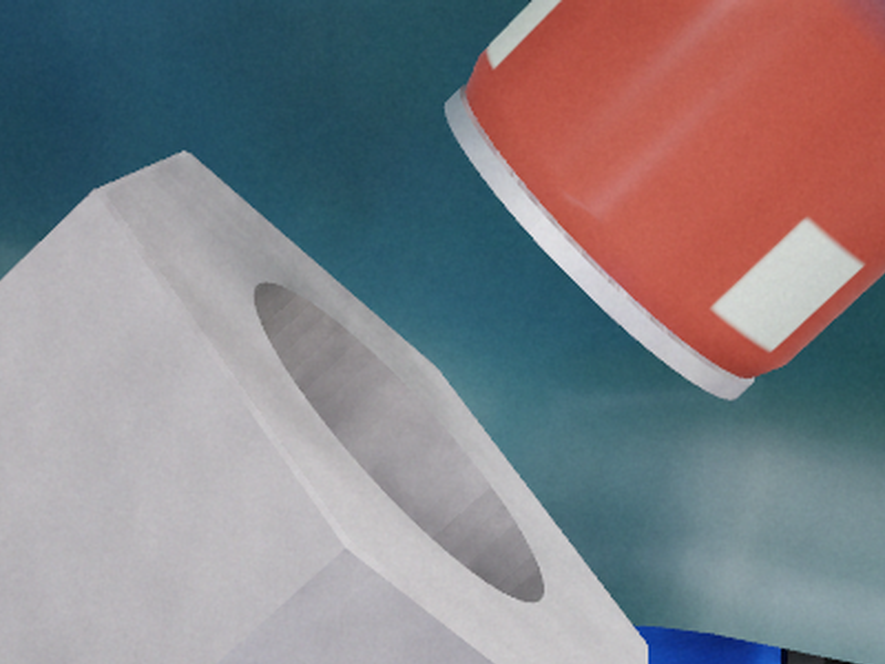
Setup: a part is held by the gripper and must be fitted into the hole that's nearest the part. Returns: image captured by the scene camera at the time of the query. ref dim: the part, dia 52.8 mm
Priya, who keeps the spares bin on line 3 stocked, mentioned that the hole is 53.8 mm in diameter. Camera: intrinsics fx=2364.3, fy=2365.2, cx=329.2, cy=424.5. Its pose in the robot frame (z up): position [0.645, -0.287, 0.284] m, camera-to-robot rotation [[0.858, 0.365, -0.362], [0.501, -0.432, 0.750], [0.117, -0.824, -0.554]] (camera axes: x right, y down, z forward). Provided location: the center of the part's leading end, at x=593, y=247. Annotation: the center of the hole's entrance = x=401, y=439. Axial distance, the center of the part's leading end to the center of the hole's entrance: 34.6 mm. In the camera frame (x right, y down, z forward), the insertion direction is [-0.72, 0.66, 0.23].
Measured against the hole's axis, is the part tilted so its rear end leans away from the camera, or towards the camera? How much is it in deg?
4° towards

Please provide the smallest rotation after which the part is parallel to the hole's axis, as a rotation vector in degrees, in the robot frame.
[-4, 2, 1]

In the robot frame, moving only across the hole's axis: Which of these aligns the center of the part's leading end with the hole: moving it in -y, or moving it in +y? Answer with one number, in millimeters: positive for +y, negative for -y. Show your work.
Move down in the image ≈ 1.8 mm, along [0.85, 0.00, -0.52]
Move away from the camera ≈ 3.5 mm, along [-0.25, 0.88, -0.41]
y: 1.8 × 0.0 + 3.5 × 0.88 = 3.1 mm
Answer: 3.1

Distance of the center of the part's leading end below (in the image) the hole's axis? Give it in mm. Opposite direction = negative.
-1.8

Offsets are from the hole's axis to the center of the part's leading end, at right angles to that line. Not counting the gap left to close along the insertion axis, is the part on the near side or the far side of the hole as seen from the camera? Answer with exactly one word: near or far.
near

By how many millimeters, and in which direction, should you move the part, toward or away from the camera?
3.5 mm away from the camera

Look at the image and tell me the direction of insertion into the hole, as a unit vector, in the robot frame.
[-0.46, -0.47, -0.75]

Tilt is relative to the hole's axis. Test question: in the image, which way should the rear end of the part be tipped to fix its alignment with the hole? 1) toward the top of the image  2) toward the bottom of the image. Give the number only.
2

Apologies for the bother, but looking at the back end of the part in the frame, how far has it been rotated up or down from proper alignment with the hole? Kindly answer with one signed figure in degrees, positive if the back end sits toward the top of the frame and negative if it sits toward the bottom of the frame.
+2°

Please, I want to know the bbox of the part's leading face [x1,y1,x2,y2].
[445, 99, 738, 398]

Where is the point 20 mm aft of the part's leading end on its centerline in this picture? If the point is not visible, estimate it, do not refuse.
x=712, y=131

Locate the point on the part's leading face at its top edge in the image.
x=448, y=98

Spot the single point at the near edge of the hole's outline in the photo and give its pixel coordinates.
x=365, y=472

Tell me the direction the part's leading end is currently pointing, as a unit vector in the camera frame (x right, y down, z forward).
[-0.68, 0.67, 0.29]

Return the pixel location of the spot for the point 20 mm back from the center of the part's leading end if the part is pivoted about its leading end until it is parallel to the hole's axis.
x=717, y=135

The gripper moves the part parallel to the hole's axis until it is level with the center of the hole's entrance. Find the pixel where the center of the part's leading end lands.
x=387, y=432

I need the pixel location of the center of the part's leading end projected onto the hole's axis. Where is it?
x=605, y=256
